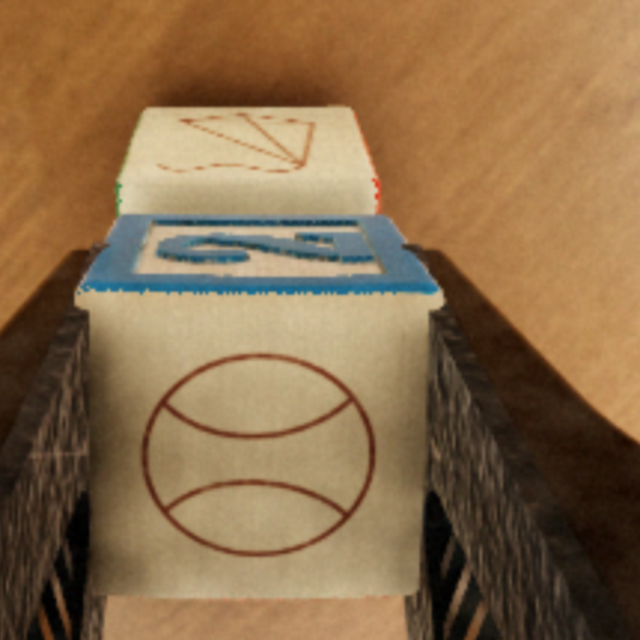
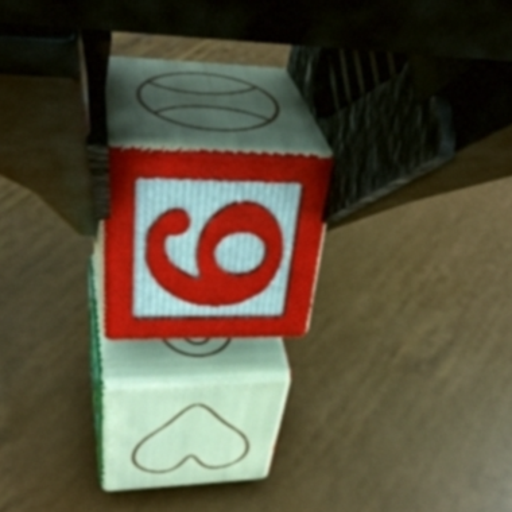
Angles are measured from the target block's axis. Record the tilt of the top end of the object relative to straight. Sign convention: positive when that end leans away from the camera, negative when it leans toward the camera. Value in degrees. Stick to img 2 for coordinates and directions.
10°
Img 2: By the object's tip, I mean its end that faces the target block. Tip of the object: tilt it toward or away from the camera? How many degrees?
Away, 10°
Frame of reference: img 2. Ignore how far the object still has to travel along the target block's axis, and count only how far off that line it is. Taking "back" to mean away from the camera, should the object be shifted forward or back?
back
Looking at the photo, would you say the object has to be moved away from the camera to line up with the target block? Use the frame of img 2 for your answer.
Yes
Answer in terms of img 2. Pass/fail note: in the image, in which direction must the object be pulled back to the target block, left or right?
Left
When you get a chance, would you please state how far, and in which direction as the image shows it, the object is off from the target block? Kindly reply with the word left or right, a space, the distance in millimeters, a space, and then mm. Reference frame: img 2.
right 0.7 mm
